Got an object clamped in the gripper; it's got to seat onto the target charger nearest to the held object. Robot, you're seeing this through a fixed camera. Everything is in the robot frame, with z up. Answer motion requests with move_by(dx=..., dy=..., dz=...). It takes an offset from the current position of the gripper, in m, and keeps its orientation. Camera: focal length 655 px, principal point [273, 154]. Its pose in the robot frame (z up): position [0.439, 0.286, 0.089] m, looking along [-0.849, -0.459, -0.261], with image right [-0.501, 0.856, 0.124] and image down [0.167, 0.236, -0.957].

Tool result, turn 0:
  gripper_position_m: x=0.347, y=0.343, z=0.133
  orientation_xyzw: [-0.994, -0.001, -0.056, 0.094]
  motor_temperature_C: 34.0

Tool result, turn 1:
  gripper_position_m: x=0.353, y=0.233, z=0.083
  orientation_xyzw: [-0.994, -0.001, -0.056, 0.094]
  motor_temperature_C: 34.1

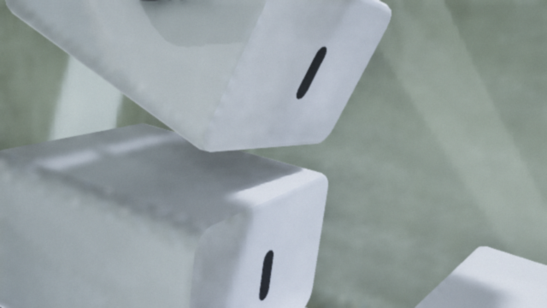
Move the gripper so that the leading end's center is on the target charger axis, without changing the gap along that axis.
move_by(dx=0.001, dy=0.001, dz=0.000)

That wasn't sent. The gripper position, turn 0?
x=0.347, y=0.343, z=0.133

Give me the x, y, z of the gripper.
x=0.353, y=0.233, z=0.083
